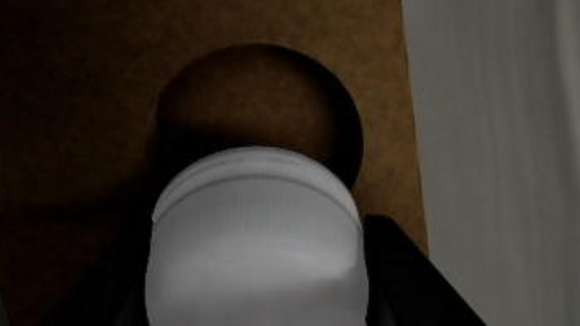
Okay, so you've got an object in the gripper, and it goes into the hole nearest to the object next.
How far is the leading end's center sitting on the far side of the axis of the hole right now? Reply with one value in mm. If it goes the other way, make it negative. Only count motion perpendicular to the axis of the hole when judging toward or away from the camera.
10.1
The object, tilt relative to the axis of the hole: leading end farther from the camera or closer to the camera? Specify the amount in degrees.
Closer, 9°
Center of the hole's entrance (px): [254, 148]
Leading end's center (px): [255, 232]
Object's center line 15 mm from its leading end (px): [255, 310]
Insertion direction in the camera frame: [-0.03, -0.26, 0.97]
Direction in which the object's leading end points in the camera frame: [-0.03, -0.41, 0.91]
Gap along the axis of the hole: 8.8 mm
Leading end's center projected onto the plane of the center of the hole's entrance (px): [256, 203]
